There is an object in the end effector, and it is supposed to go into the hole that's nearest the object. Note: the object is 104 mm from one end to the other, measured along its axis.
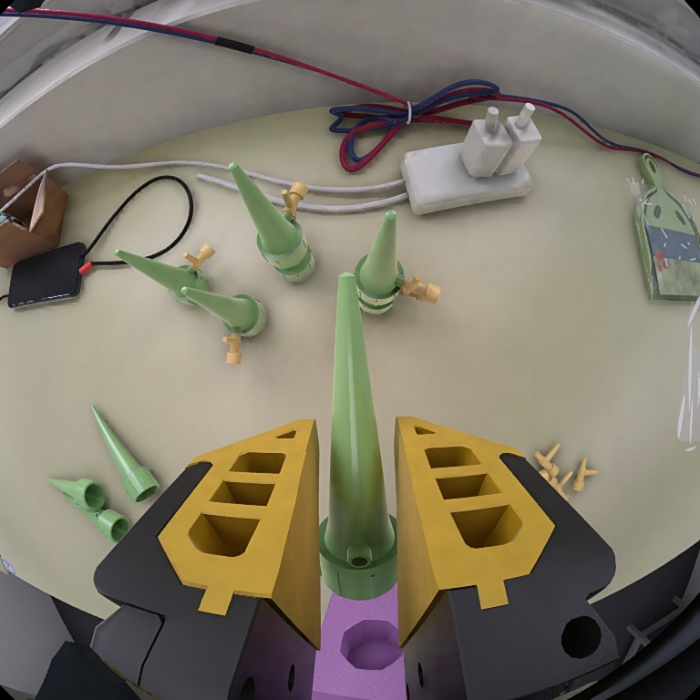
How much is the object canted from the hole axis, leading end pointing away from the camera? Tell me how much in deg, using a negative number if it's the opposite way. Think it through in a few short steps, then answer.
Leading end at [361, 568]
50 mm back along its center line: [356, 467]
If it were straight, that would be at [346, 463]
The difference has a component of 4.8 px closer to the camera
At about 1.92 px/mm, that's 4.8 / 1.92 = 2.5 mm
Its back end leans asin(2.5 / 50) = 3° that way, so its leading end points farther from the camera
=> 3
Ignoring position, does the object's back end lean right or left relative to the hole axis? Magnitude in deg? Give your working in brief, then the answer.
Leading end at [361, 568]
50 mm back along its center line: [356, 467]
If it were straight, that would be at [346, 463]
The difference has a component of 9.0 px right
At about 3.47 px/mm, that's 9.0 / 3.47 = 2.6 mm
Its back end leans asin(2.6 / 50) = 3° that way, so its leading end points left
=> right, 3°
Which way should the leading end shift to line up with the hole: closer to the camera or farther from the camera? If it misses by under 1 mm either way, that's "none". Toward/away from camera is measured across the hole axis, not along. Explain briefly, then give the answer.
Leading end at [361, 568], hole at [372, 644]
Gap along the axis ≈ 88.6 mm
Pushed straight in, it lands at [373, 654]
Its miss has a component of 11.0 px closer to the camera
Scale that way ≈ 1.44 px/mm
Offset = 11.0 / 1.44 = 7.6 mm
=> farther
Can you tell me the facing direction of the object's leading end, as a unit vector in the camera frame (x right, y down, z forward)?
[0.04, 0.95, 0.30]
